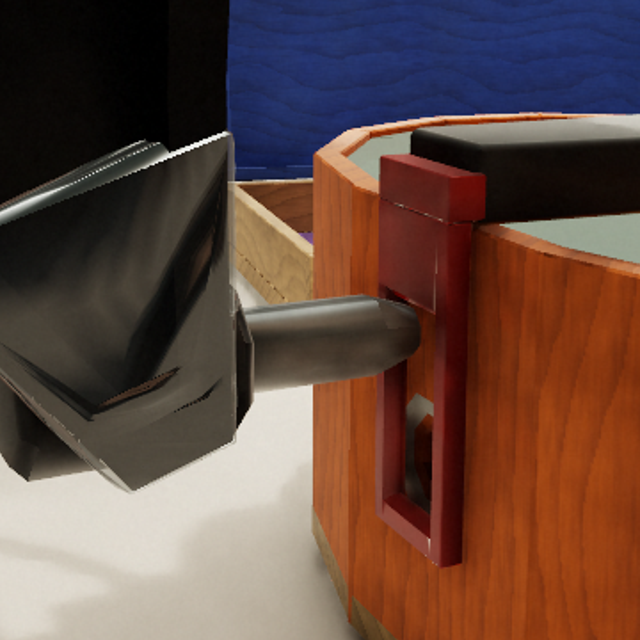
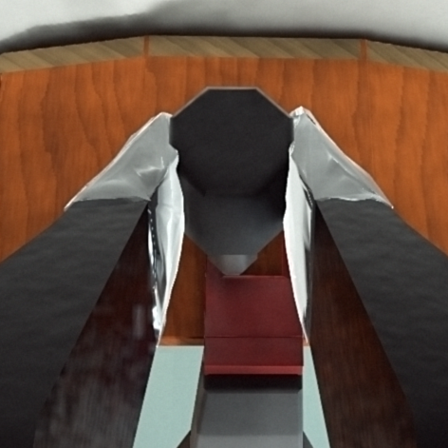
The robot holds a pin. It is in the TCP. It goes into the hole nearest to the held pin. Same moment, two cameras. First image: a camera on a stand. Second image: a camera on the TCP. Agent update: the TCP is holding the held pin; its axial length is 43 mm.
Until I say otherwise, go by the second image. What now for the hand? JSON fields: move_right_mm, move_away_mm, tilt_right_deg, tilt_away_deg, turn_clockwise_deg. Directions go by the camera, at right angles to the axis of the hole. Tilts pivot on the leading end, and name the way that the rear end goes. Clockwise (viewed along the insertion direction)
{"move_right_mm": 3.4, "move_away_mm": 10.6, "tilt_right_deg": 0, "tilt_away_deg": 1, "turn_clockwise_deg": 0}
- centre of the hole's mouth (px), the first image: [407, 409]
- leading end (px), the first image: [410, 329]
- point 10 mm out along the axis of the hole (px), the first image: [327, 423]
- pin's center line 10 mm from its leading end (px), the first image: [326, 340]
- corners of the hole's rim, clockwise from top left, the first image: [387, 292], [432, 314], [428, 529], [385, 495]
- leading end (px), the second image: [232, 261]
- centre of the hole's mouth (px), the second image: [254, 208]
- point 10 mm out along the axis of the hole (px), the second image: [256, 181]
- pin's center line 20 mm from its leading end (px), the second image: [232, 208]
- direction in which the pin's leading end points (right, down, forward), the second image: [-0.04, 0.52, 0.85]
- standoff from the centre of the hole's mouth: 2 mm
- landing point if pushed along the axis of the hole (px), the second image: [232, 265]
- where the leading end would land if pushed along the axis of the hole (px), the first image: [425, 327]
